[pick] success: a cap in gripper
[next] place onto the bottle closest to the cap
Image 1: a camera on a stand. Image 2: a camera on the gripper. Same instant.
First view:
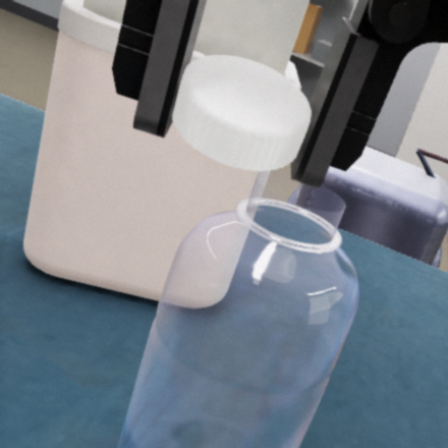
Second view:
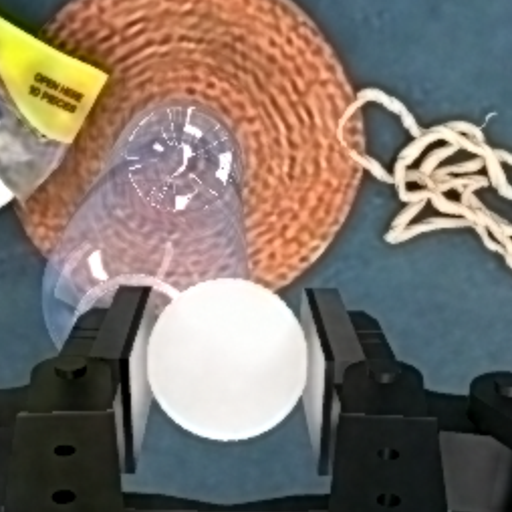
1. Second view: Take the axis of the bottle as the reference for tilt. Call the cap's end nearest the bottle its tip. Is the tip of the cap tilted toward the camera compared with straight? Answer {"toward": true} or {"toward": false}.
{"toward": false}
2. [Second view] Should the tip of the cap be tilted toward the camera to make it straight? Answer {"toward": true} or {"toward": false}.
{"toward": true}
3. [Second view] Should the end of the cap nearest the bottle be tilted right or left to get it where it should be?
left
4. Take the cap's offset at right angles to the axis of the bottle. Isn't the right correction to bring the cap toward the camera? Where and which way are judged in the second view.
No
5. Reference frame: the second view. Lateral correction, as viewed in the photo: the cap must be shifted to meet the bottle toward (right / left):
Left
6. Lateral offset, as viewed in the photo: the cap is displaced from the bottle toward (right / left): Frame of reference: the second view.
Right
